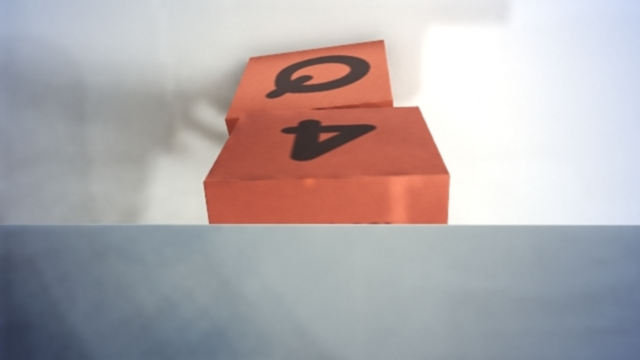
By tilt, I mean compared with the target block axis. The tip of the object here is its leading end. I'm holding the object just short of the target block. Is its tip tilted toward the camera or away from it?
Away from the camera.
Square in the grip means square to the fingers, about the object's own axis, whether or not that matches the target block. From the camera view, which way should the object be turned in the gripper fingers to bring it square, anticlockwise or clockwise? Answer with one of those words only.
clockwise
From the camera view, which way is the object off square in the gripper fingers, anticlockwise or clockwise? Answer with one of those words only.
anticlockwise
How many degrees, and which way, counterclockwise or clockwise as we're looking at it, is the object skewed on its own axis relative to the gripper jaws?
2 degrees counterclockwise
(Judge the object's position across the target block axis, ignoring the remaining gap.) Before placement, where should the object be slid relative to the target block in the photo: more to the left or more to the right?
It should be slid more to the left.
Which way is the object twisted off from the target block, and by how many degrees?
Clockwise, 6°
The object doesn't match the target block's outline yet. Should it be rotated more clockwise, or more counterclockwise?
It should be rotated more counterclockwise.
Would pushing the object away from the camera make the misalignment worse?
No
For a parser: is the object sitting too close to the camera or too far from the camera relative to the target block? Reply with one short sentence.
It is too close to the camera.
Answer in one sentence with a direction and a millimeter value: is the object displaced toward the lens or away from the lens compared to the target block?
It is displaced 2.5 mm toward the lens.
